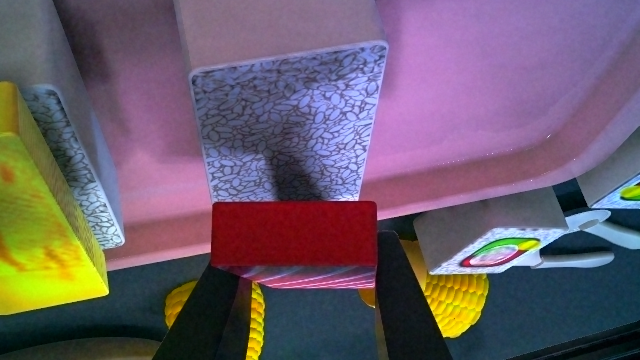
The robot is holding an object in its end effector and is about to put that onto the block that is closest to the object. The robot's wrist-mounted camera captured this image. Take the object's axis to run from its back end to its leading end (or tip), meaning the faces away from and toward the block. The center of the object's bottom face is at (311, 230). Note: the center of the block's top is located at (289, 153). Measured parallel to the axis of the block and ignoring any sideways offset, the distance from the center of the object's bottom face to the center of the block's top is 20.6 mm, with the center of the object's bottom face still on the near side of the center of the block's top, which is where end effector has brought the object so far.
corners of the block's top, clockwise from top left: (183, 71), (394, 38), (358, 206), (215, 233)
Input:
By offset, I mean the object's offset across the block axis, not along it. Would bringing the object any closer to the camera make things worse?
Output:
Yes
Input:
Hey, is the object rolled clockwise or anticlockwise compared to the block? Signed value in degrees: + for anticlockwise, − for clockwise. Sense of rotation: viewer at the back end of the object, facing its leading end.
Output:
8
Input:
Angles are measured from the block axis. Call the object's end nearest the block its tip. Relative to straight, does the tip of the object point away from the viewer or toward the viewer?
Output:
toward
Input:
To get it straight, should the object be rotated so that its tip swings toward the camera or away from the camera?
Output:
Away from the camera
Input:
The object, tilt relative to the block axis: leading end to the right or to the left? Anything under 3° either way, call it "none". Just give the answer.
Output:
right
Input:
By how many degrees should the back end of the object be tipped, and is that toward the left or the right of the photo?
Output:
14°, toward the right.
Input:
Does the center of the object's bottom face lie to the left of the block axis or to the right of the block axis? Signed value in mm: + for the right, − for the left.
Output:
0.6
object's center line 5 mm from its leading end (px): (311, 255)
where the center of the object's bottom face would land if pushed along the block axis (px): (289, 142)
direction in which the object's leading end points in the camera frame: [0.01, -0.98, 0.18]
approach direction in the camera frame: [-0.23, -0.87, 0.44]
